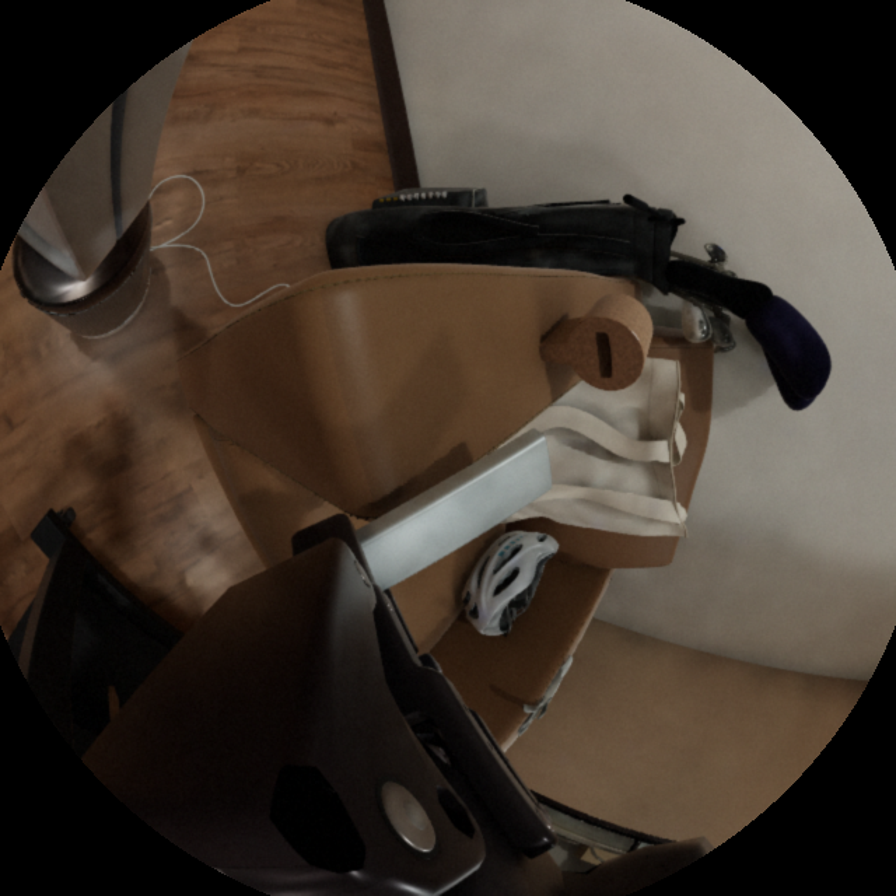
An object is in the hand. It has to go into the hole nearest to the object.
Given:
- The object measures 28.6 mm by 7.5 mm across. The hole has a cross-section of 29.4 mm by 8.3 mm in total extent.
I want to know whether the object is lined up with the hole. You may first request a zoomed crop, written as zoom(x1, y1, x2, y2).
zoom(270, 260, 760, 750)
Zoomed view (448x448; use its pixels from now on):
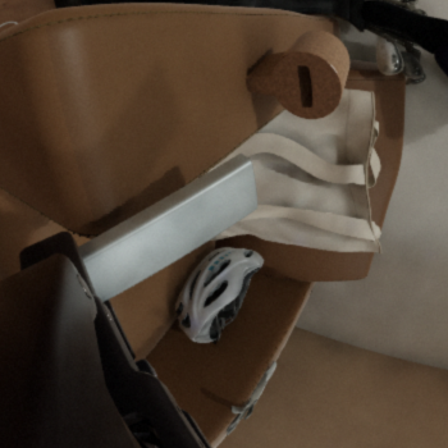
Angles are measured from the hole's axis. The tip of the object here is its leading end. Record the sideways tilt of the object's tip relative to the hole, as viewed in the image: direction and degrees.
Right, 24.8°
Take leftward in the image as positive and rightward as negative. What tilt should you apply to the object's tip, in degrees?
24.8°
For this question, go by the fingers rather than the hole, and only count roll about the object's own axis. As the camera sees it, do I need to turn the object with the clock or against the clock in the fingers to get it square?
against
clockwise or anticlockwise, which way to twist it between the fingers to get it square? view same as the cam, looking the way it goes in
anticlockwise
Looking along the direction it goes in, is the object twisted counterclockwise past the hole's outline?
No.
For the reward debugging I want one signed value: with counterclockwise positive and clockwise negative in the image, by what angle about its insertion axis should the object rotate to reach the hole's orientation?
3.5°
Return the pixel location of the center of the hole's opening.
[305, 87]
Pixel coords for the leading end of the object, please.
[251, 183]
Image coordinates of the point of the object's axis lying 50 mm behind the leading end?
[147, 247]
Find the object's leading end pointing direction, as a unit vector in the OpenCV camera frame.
[0.86, -0.48, 0.18]
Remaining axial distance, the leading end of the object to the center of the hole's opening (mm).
95 mm
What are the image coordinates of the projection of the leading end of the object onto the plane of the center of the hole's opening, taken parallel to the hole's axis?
[306, 87]
